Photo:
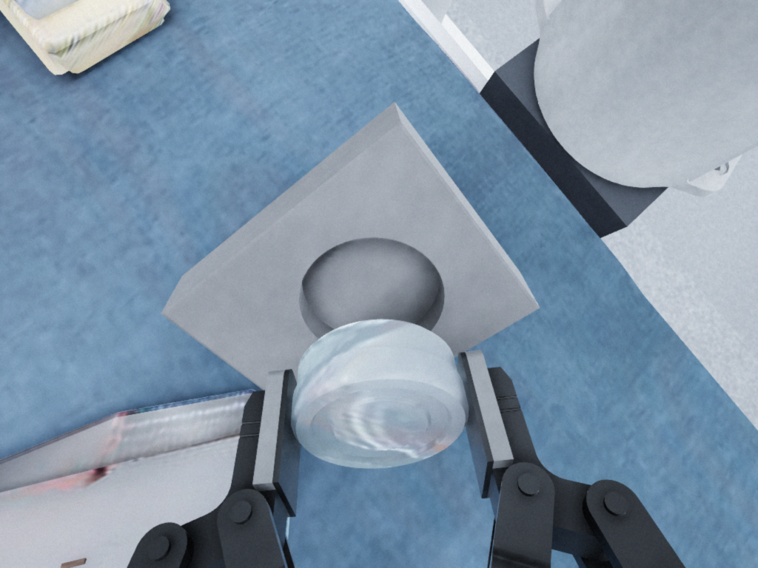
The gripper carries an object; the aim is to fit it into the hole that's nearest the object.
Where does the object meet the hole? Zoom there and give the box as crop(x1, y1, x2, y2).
crop(180, 140, 520, 480)
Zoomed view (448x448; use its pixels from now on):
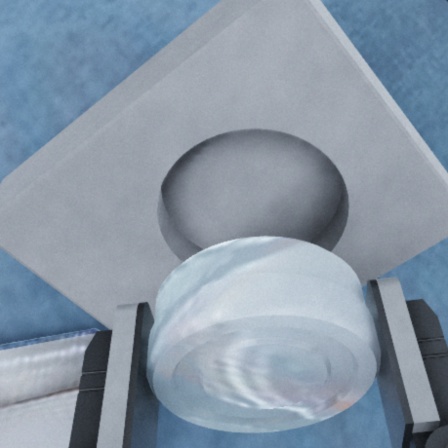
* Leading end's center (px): x=259, y=301
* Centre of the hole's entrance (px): x=253, y=213
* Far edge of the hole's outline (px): x=257, y=285
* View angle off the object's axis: 53 degrees
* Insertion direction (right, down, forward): [-0.04, -0.55, 0.84]
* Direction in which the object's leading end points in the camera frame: [-0.07, -0.68, 0.73]
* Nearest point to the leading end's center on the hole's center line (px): x=258, y=300
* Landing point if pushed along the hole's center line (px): x=254, y=215
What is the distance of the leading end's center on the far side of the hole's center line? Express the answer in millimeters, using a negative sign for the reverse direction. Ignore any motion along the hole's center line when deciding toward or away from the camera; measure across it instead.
0.5
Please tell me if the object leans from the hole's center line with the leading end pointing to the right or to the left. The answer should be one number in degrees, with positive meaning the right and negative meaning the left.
-1
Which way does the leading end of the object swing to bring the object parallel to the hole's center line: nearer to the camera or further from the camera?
Further
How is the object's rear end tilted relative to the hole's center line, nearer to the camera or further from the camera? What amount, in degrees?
Further, 10 degrees
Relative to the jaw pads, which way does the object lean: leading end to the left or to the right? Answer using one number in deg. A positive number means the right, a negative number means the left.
0
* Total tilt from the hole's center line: 10 degrees
